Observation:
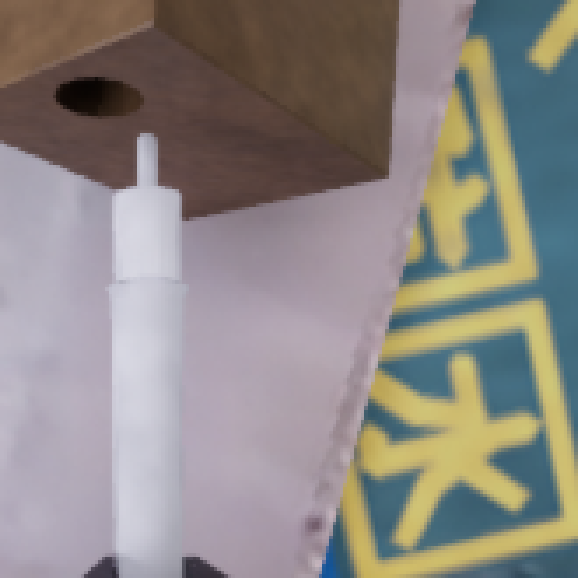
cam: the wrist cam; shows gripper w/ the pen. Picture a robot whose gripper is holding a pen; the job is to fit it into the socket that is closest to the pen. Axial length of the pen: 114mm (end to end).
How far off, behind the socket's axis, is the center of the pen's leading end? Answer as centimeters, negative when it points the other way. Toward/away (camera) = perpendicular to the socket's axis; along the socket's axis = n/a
0.15

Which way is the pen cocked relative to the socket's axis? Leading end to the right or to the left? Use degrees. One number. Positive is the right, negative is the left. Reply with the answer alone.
-3

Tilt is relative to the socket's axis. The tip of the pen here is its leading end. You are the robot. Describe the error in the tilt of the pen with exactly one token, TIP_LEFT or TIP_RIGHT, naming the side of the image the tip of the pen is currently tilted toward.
TIP_LEFT

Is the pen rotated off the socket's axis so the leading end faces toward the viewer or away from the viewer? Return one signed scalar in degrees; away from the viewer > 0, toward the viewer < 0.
-4

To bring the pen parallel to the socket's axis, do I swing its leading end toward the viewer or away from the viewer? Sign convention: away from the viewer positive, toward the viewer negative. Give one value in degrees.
4

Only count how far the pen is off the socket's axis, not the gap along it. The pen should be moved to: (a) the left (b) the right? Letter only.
a

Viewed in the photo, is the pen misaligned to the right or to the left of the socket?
Right

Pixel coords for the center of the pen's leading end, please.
(146, 133)

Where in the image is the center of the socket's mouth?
(98, 98)

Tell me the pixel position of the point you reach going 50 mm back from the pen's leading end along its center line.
(148, 488)

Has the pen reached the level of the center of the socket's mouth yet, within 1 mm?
no

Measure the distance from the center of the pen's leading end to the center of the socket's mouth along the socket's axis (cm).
0.37 cm

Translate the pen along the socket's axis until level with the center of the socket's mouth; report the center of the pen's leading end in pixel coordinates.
(147, 106)
